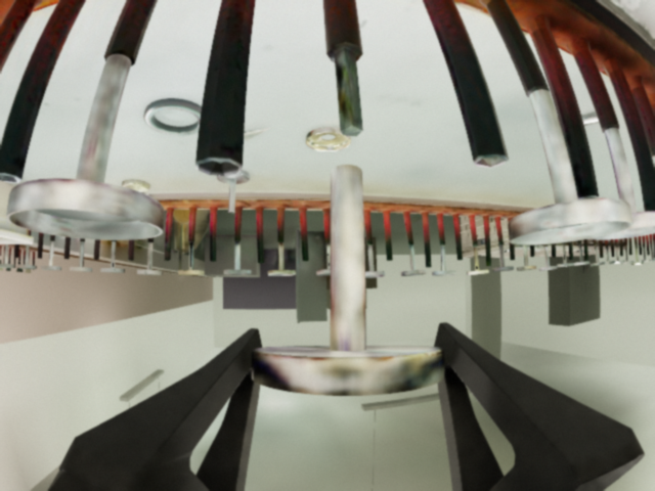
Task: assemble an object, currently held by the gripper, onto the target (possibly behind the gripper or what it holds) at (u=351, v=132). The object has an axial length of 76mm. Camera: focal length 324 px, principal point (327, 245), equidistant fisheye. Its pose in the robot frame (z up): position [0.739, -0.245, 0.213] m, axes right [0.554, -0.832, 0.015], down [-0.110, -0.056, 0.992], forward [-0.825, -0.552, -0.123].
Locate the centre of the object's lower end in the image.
(346, 172)
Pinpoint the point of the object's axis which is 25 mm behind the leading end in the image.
(347, 233)
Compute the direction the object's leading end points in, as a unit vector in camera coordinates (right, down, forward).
[0.00, -0.97, 0.26]
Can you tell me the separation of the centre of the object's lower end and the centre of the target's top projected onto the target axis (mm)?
14.8
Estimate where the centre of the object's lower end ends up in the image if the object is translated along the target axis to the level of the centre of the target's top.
(345, 138)
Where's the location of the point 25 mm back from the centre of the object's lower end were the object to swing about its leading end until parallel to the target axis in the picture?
(348, 235)
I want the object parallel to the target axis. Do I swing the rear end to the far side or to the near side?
Far side
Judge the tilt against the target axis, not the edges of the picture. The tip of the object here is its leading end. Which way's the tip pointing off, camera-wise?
Away from the camera.
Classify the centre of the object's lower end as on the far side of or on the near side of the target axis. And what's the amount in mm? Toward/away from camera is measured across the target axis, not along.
4.8 mm to the far side
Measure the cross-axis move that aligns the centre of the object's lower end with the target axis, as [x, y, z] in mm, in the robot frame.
[5.4, 0.8, 0.0]
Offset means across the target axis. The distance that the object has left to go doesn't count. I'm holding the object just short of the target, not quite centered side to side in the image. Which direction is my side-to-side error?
Leftward.
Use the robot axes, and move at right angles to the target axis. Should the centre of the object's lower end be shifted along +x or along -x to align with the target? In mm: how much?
5.4 mm +x
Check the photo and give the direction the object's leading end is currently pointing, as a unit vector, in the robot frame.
[-0.10, -0.09, -0.99]
